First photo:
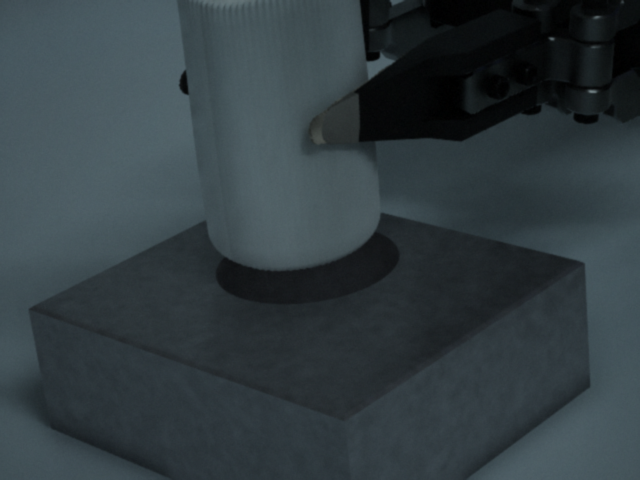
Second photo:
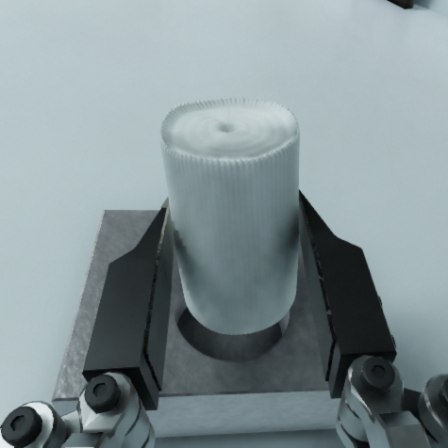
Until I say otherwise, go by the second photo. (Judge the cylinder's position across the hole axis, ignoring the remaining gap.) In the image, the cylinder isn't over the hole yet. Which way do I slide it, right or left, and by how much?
Left, 2 mm
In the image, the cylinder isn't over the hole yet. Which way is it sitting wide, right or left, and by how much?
Right, 2 mm
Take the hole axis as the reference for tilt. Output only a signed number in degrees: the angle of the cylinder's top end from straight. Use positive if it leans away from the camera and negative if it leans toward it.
5
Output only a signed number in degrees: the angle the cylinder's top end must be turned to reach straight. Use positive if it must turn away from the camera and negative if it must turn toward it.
-5
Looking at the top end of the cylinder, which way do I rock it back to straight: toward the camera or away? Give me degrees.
Toward the camera, 5°
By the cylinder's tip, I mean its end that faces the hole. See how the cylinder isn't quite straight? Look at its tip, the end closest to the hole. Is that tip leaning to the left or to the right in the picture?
Right
